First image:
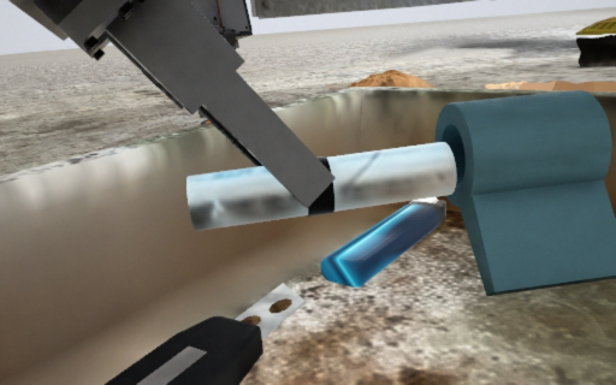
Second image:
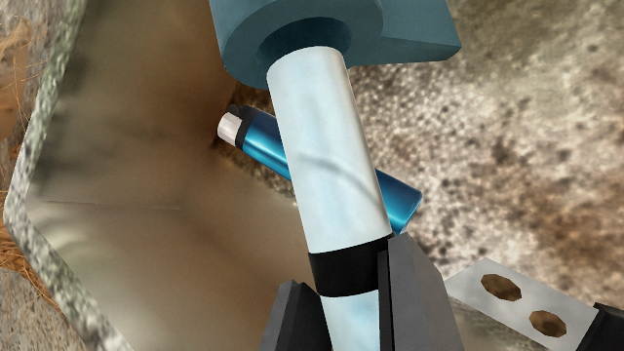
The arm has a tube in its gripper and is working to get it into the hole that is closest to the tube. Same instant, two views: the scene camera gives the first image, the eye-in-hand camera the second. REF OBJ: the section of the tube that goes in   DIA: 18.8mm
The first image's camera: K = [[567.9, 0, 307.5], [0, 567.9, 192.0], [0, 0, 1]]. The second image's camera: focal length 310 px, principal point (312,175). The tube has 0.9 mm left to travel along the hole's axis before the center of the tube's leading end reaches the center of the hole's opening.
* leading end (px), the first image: (447,168)
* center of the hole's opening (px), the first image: (452,155)
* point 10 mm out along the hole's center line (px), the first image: (424,159)
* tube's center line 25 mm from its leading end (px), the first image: (377,178)
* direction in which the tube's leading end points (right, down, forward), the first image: [0.99, -0.14, 0.09]
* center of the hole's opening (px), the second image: (304,51)
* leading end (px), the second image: (304,68)
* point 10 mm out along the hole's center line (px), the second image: (315,92)
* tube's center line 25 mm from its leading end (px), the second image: (331,168)
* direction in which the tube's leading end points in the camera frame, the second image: [-0.25, -0.96, 0.12]
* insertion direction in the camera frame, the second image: [-0.24, -0.96, 0.16]
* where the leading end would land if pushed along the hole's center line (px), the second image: (303,65)
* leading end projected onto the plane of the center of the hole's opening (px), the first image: (449,168)
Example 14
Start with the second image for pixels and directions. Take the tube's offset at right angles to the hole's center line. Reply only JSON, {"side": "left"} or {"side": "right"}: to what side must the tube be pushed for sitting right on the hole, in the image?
{"side": "right"}
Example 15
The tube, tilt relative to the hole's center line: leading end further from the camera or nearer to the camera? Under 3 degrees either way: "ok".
ok
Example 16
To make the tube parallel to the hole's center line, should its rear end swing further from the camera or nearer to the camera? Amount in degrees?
2 degrees nearer
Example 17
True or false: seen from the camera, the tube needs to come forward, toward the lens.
True
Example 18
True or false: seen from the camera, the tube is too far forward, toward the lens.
False
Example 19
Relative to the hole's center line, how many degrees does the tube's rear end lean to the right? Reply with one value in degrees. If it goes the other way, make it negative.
0
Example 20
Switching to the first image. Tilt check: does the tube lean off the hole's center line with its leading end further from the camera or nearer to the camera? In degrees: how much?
1 degree nearer
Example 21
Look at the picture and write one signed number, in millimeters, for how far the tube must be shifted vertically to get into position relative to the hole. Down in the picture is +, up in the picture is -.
-4.1 mm
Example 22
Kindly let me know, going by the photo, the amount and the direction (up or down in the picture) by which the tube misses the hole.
Down, 4.1 mm
